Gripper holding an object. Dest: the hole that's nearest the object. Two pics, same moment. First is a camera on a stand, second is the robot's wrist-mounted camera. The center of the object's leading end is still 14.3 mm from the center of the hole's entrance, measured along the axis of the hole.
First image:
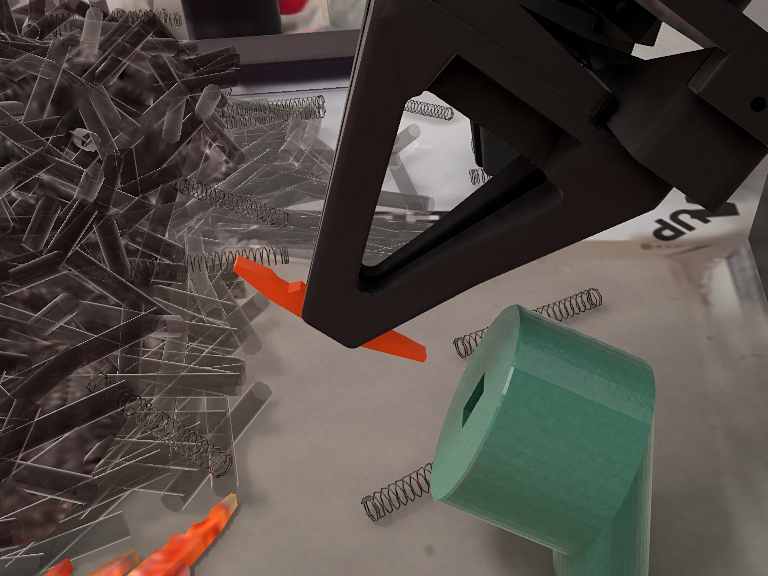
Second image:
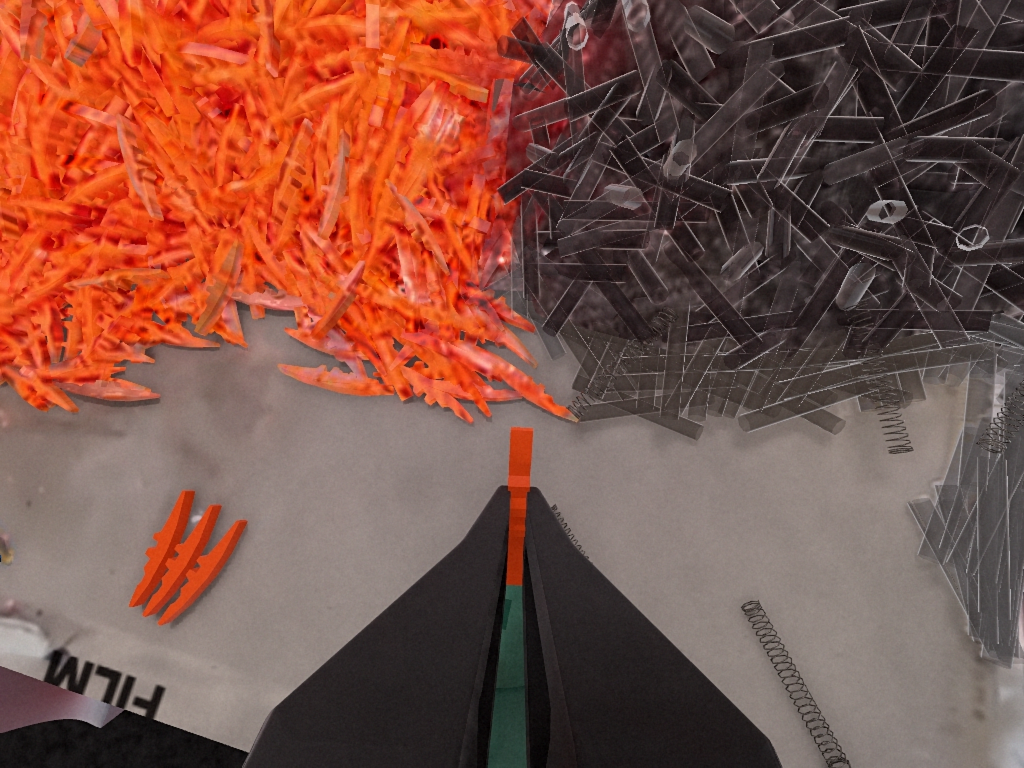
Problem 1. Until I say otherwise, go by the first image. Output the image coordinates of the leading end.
(424, 355)
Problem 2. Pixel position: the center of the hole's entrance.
(473, 400)
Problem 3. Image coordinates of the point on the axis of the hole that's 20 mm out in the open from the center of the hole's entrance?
(393, 366)
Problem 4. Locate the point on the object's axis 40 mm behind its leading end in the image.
(269, 276)
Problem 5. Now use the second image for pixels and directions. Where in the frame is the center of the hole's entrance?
(495, 611)
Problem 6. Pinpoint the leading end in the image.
(513, 582)
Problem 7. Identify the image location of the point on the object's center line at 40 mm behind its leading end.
(520, 459)
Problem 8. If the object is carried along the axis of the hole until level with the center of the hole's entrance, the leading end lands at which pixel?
(506, 623)
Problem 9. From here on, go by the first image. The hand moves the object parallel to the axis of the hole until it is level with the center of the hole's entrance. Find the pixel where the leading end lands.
(480, 379)
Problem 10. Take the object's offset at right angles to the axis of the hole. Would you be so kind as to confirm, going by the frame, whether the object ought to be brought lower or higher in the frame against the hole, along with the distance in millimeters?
Lower, 5 mm
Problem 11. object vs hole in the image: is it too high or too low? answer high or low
high
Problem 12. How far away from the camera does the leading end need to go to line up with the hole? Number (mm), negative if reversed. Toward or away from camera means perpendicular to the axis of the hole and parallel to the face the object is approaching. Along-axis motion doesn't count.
-1
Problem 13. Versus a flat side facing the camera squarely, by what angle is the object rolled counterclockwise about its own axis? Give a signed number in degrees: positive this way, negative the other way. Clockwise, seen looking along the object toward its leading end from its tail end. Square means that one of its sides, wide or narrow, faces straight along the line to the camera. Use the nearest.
-22
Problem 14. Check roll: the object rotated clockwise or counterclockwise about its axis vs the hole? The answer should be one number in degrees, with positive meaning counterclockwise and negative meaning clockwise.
+8
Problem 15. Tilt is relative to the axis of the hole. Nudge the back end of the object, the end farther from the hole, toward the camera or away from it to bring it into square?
Away from it
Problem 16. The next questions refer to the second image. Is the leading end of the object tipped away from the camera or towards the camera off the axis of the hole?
away
